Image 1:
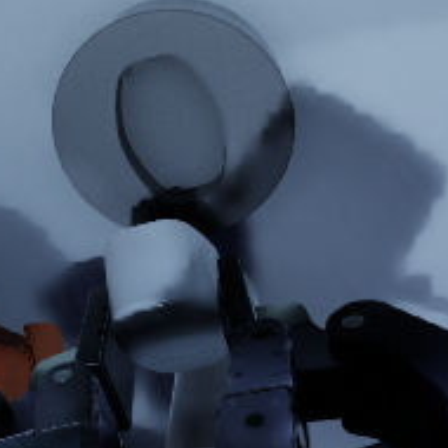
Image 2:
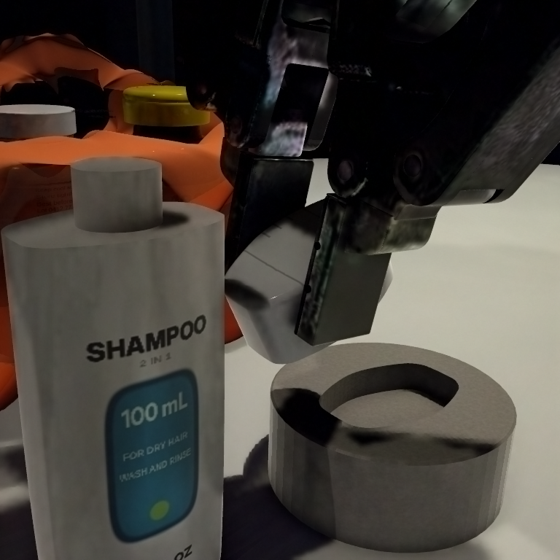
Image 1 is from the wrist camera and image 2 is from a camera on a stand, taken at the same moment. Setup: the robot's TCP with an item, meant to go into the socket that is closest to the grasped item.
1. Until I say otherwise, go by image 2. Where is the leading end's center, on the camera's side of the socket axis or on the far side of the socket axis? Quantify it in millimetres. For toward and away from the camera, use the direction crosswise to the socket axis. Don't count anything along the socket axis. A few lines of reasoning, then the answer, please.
Image 2: leading end at [320, 304], socket at [390, 392]
Image 1: leading end at [164, 269], socket at [171, 132]
Let g be the gap along the axis, d the offset away from image 2's camera, and s the offset to the right in image 2
s ≈ -22.9 mm
In image 2 it looks 22.2 mm out along the axis: 0.88 g + 0.47 d + 0.03 s = 22.2
In image 1 it looks 7.1 mm across the axis (right is positive): -0.95 d + 0.3 s = 7.1
Solving: g = 33.9 mm, d = -14.7 mm
Answer: Camera's side, 14.7 mm

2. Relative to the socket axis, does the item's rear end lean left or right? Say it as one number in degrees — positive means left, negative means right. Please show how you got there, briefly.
Leading end at [320, 304]
20 mm back along its center line: [302, 251]
If it were straight, that would be at [323, 236]
The difference has a component of 17.8 px left
At about 3.71 px/mm, that's 17.8 / 3.71 = 4.8 mm
Its rear end leans asin(4.8 / 20) = 14° that way, so its leading end points right
Answer: 14

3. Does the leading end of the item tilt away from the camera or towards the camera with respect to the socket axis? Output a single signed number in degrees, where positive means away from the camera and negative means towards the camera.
24
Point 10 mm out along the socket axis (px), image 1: [168, 144]
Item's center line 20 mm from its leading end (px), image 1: [174, 334]
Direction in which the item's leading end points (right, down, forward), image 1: [-0.13, -0.67, 0.73]
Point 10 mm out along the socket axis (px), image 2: [393, 364]
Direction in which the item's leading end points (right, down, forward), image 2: [0.27, 0.72, 0.64]
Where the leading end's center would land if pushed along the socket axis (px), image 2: [314, 409]
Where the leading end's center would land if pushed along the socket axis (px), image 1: [174, 210]

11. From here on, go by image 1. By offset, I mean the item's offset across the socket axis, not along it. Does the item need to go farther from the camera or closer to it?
Closer to the camera, by 26.6 mm.

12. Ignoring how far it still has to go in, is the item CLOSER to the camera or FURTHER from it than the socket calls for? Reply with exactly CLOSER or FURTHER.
FURTHER
